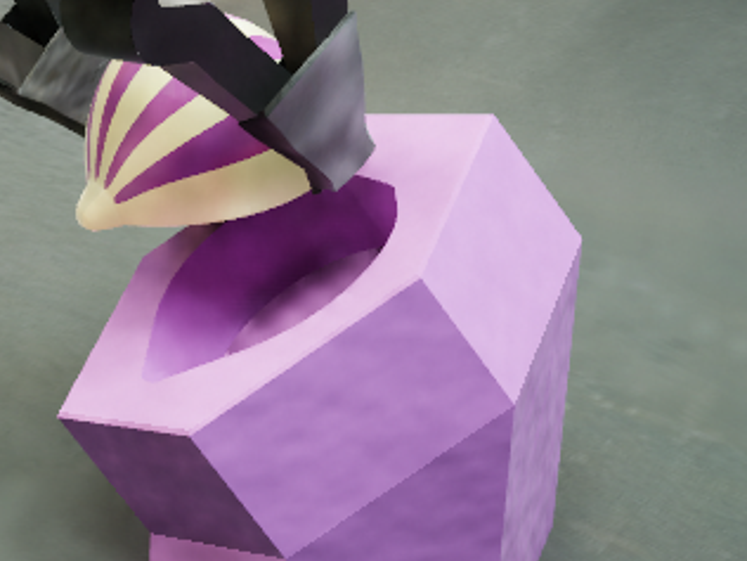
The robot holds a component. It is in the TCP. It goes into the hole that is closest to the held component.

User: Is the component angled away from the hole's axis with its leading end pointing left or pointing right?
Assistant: Left

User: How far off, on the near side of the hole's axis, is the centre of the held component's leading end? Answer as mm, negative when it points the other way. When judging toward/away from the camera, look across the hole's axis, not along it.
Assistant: -30.3

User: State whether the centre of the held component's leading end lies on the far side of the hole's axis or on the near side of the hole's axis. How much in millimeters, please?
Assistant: Far side, 30.3 mm
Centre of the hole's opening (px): (271, 265)
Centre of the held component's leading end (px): (216, 171)
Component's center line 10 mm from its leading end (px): (202, 123)
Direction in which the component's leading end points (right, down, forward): [0.27, 0.86, 0.44]
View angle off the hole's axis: 68°
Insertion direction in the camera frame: [0.58, 0.72, 0.38]
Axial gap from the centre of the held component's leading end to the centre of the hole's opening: 9.3 mm
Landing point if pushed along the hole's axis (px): (245, 209)
